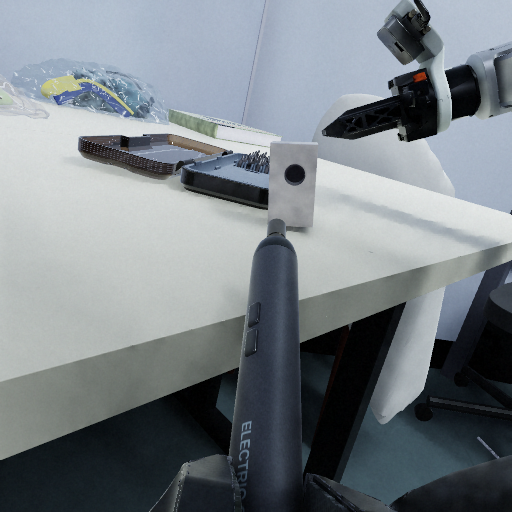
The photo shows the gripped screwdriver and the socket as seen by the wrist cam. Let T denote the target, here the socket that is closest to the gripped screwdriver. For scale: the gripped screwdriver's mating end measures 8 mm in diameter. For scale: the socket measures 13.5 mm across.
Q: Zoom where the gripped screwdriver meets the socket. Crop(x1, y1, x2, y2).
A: crop(180, 160, 310, 290)
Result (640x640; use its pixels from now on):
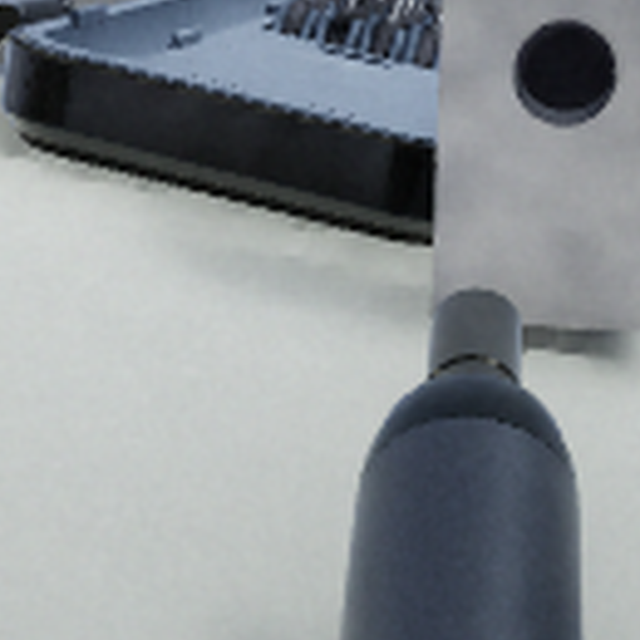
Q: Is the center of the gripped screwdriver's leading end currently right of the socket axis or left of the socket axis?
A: left
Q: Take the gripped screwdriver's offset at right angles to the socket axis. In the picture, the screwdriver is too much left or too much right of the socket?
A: Too much left
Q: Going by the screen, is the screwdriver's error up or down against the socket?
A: The error is down on the screen.
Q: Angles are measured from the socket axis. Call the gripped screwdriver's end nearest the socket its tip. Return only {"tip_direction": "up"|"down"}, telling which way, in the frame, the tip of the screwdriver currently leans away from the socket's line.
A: {"tip_direction": "up"}
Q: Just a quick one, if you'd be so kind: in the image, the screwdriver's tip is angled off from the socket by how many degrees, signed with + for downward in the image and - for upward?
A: -19°
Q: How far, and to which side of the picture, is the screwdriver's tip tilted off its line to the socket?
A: 2° to the left
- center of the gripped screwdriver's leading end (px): [476, 324]
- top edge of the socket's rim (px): [566, 20]
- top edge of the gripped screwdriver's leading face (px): [476, 284]
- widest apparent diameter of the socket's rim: 107 px
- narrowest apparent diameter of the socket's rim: 103 px
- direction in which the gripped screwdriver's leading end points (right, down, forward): [0.07, -0.60, 0.80]
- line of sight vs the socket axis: 7°
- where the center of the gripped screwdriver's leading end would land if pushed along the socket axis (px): [523, 130]
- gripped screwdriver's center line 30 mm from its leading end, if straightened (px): [450, 430]
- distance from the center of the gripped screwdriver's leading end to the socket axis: 9 mm
